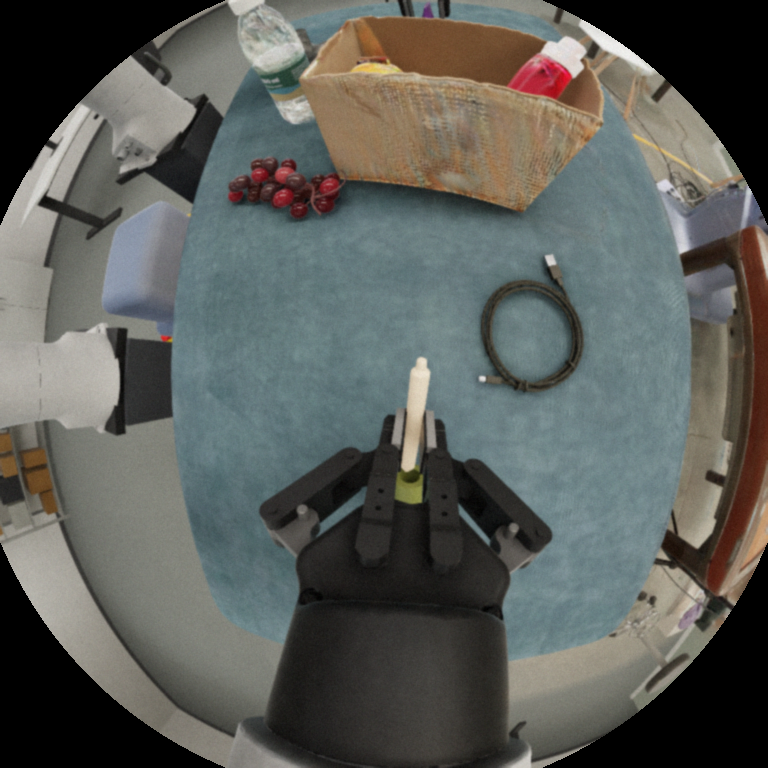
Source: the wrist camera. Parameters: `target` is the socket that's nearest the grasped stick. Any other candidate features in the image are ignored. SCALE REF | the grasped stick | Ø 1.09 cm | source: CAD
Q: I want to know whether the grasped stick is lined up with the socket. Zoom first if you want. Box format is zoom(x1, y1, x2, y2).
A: zoom(370, 410, 470, 510)
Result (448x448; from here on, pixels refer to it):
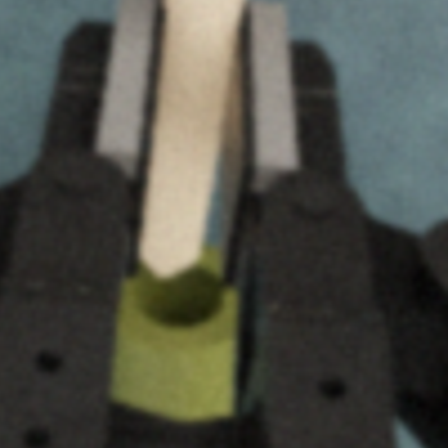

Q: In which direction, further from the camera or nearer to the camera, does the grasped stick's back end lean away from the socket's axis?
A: nearer

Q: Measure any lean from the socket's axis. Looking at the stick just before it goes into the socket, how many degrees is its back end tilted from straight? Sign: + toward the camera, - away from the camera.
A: +7°

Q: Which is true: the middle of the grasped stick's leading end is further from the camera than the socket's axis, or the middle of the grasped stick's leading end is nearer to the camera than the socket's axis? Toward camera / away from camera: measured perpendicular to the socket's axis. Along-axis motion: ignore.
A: further

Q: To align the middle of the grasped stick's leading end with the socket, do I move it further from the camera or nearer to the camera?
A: nearer

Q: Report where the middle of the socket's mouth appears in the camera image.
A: (179,294)

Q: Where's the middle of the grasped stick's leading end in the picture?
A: (164,269)

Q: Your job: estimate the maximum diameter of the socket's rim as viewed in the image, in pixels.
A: 91

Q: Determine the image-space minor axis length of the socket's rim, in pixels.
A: 66

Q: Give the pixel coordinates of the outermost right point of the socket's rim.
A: (225,295)

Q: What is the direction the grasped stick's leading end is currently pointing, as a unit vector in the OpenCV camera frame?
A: [-0.03, 0.80, 0.60]

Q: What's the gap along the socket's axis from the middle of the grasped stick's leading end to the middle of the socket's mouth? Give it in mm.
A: 2.1 mm

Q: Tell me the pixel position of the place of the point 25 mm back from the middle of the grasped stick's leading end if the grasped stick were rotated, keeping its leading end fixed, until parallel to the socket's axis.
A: (167,163)

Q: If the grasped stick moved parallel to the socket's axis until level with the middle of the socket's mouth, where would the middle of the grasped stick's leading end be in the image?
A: (164,277)
